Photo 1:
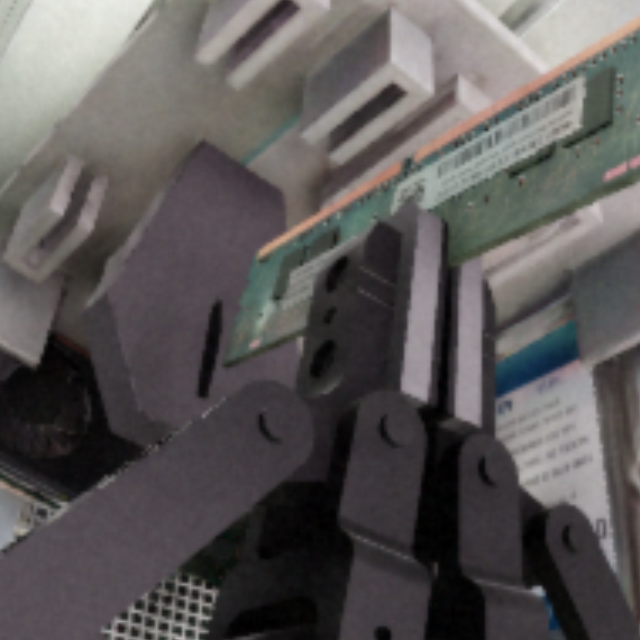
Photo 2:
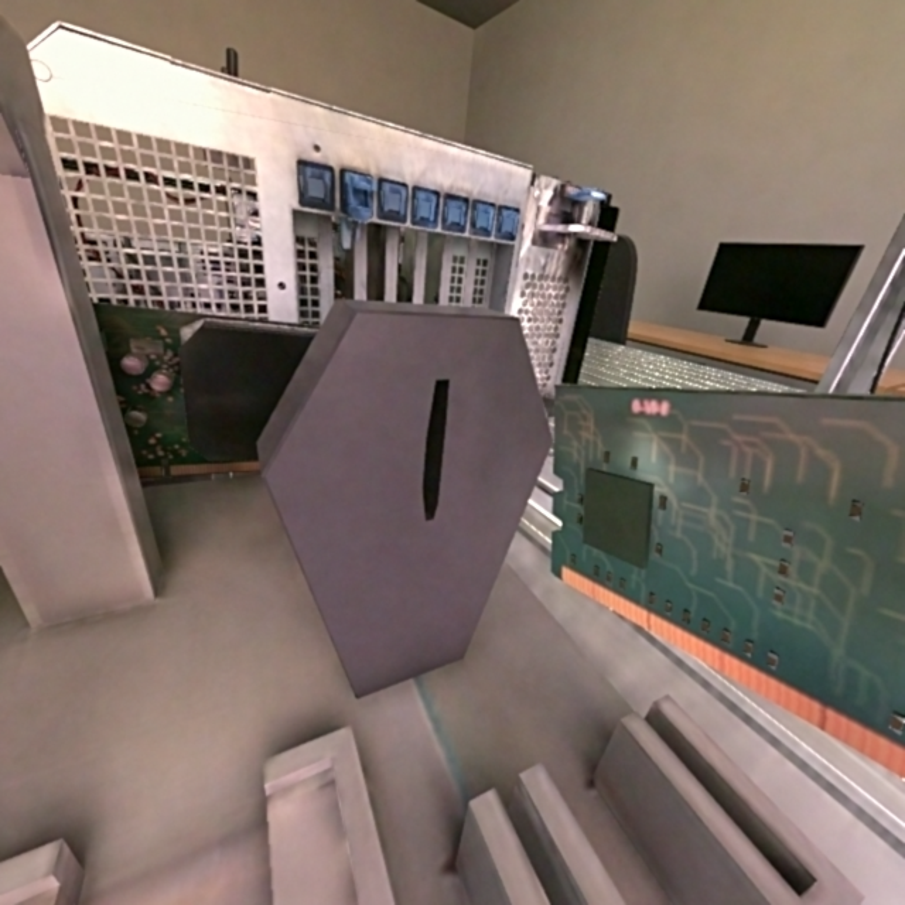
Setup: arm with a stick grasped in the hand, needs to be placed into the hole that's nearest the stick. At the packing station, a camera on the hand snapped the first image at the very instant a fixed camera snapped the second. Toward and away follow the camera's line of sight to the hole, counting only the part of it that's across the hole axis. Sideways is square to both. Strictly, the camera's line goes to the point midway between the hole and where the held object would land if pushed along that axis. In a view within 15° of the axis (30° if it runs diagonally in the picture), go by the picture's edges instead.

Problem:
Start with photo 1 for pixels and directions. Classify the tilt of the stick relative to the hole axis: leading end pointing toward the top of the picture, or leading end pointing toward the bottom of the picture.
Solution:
Up
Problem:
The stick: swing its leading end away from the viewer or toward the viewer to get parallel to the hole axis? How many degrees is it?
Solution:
Toward, 15°
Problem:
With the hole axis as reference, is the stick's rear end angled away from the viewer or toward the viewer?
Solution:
Toward
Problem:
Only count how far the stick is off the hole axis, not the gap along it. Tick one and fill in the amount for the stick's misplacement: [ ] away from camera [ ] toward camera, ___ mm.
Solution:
Toward camera, 10.3 mm
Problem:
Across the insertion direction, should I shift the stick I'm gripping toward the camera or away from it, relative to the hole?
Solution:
I should shift it away from the camera.
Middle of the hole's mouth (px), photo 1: [211, 347]
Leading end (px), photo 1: [240, 309]
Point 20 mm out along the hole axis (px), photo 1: [257, 314]
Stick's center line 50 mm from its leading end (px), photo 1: [363, 242]
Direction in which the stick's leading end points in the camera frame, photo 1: [-0.61, 0.34, 0.71]
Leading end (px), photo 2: [555, 483]
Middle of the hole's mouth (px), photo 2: [434, 456]
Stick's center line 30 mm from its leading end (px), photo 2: [794, 558]
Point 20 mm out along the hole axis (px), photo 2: [483, 507]
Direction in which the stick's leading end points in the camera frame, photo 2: [-0.53, -0.17, 0.83]
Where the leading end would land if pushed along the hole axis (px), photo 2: [474, 423]
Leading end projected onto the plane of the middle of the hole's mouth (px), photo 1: [180, 352]
